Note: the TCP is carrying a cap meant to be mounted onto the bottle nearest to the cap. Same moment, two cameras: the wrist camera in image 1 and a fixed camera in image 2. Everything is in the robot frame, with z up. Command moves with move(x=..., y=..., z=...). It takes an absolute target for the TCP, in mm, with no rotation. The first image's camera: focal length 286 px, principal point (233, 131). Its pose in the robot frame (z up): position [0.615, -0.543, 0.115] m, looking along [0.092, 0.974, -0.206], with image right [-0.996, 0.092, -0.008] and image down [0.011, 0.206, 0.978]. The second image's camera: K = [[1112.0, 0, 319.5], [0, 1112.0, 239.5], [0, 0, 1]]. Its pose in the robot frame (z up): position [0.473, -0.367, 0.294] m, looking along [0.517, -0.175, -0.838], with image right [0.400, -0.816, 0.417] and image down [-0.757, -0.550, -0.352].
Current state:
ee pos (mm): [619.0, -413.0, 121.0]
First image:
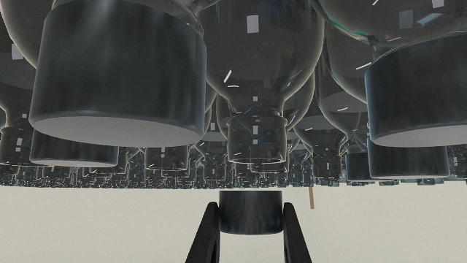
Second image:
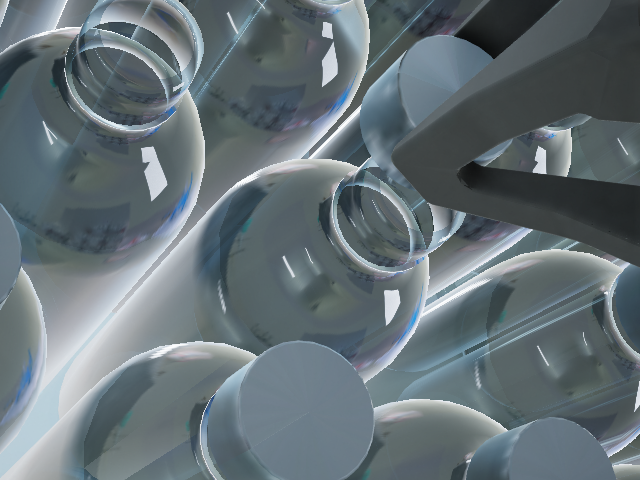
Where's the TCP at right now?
[619.0, -413.0, 121.0]
